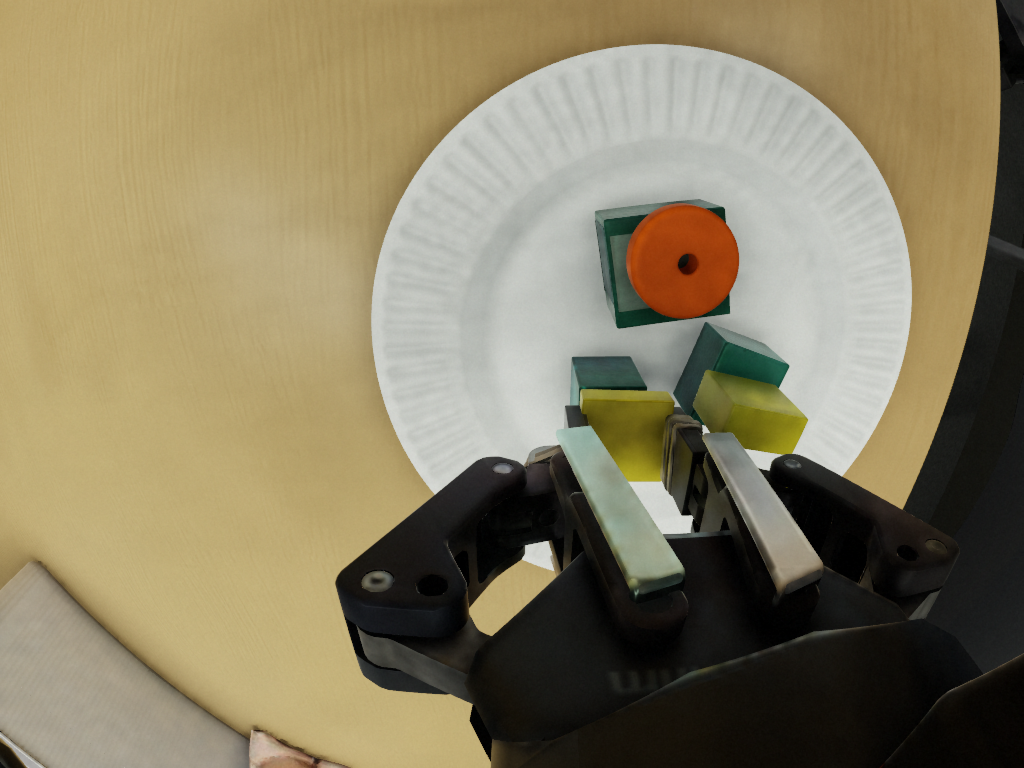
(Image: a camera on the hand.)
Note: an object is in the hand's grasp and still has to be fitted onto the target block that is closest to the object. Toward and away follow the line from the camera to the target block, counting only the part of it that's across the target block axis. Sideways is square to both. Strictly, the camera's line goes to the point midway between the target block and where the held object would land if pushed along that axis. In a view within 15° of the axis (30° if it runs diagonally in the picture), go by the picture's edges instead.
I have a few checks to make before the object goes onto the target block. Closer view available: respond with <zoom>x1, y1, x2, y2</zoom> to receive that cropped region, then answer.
<zoom>550, 350, 720, 520</zoom>
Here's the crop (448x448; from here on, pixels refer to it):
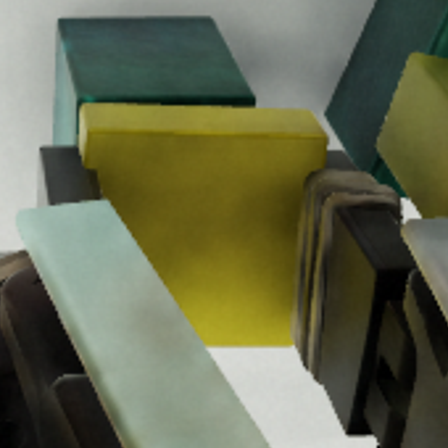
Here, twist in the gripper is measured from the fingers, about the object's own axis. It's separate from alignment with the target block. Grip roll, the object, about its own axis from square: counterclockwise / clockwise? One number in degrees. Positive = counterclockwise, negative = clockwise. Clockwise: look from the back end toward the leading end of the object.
-0.9
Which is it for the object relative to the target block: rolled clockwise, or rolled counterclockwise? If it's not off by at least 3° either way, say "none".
none
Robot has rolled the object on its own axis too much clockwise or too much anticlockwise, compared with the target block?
clockwise
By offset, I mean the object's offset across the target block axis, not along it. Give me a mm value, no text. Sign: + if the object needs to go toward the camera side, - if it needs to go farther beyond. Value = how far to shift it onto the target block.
-0.6
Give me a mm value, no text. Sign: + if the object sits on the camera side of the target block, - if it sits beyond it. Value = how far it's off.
0.6
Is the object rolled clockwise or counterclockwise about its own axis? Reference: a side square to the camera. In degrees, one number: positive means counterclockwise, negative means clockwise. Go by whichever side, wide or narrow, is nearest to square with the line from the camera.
-23.6
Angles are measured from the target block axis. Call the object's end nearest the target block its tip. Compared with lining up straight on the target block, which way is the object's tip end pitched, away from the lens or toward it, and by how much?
Away from the lens, 4.9°
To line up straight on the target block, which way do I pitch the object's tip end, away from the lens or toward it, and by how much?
Toward the lens, 4.9°
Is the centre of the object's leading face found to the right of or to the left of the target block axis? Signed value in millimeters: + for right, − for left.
3.6
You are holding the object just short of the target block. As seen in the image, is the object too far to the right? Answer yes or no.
Yes
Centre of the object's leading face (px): (186, 212)
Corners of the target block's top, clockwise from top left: (77, 98), (259, 96), (231, 317), (65, 322)
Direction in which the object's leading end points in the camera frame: [0.04, -0.36, 0.93]
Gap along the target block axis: 2.8 mm
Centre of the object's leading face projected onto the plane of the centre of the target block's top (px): (183, 202)
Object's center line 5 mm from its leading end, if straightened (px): (193, 232)
